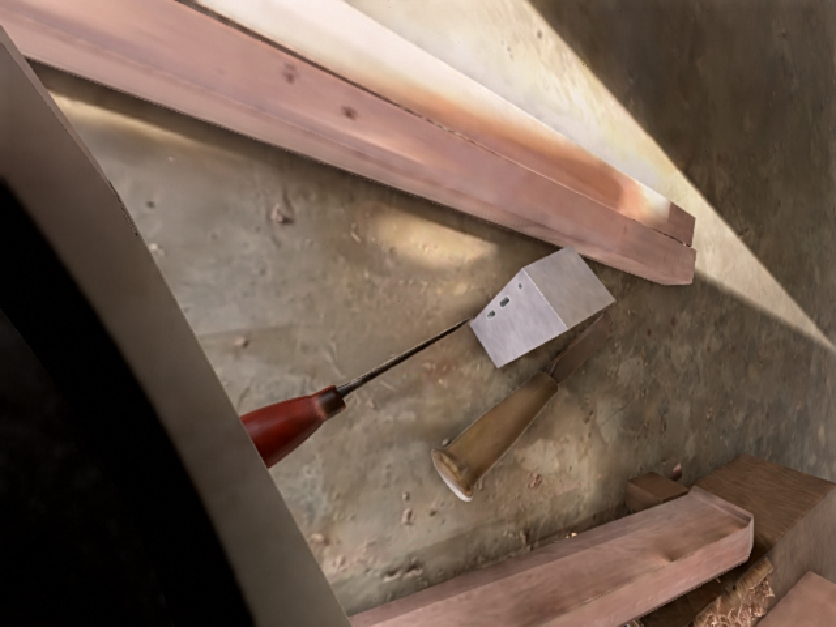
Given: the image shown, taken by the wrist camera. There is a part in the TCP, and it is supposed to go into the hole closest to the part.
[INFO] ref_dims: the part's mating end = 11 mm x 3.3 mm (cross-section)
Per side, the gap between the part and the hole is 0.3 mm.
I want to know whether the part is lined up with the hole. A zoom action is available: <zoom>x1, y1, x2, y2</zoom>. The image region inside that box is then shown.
<zoom>400, 220, 540, 360</zoom>
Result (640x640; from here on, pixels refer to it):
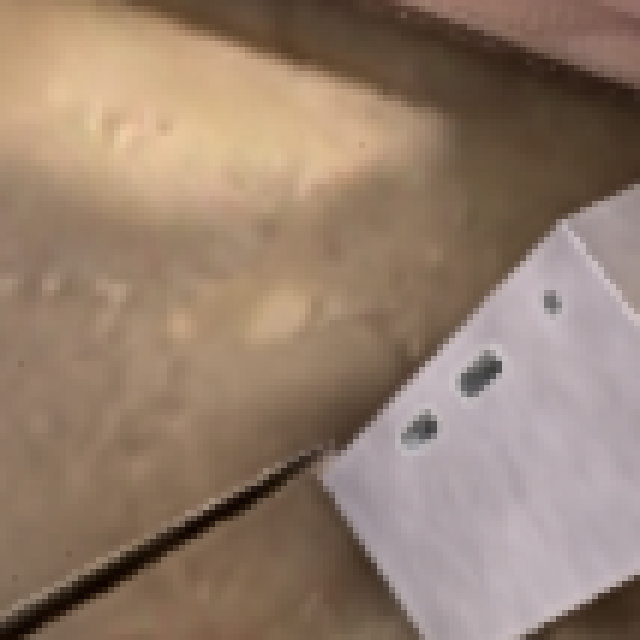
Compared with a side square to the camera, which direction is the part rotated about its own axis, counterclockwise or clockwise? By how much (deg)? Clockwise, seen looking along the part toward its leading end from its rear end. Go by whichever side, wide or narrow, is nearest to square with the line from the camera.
Unclear from this view: somewhere between 19 degrees clockwise and 11 degrees counterclockwise. A closer look or another angle would help.
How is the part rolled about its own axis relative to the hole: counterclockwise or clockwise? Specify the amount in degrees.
Unclear from this view: somewhere between 16 degrees clockwise and 14 degrees counterclockwise. I'd look again from closer, or from another side.
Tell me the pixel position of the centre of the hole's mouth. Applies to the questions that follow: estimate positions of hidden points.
(478, 374)
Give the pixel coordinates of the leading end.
(334, 448)
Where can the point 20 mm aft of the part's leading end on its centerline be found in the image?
(212, 513)
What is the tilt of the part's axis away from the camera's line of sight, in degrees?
61 degrees
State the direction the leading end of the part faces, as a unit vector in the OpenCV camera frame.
[0.84, -0.42, 0.34]
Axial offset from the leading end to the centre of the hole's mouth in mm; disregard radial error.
25.8 mm
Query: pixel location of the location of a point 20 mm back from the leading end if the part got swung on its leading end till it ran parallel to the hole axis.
(211, 510)
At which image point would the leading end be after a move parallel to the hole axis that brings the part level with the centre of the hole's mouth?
(479, 374)
